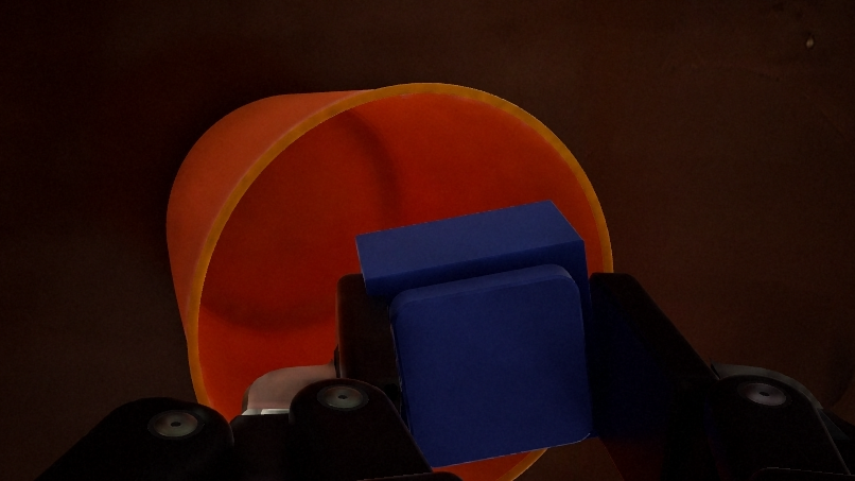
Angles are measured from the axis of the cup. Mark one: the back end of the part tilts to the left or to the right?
left
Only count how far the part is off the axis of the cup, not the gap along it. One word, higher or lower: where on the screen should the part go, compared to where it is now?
lower
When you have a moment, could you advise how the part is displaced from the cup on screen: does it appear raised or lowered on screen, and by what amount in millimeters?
Raised, 2.6 mm
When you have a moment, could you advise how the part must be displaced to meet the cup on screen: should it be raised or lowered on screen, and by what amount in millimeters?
Lowered, 2.6 mm
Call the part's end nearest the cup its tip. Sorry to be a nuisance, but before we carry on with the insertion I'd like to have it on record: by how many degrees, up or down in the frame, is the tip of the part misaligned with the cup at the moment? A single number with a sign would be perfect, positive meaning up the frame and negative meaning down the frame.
+5.5°
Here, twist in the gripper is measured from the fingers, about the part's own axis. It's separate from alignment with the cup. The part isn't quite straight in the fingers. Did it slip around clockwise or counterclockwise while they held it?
It slipped around counterclockwise, 11.6 degrees.
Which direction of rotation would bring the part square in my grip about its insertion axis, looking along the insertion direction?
Clockwise
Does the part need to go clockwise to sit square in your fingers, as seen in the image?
Yes
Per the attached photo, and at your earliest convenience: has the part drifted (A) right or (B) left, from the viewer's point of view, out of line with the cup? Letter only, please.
A
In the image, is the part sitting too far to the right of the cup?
Yes
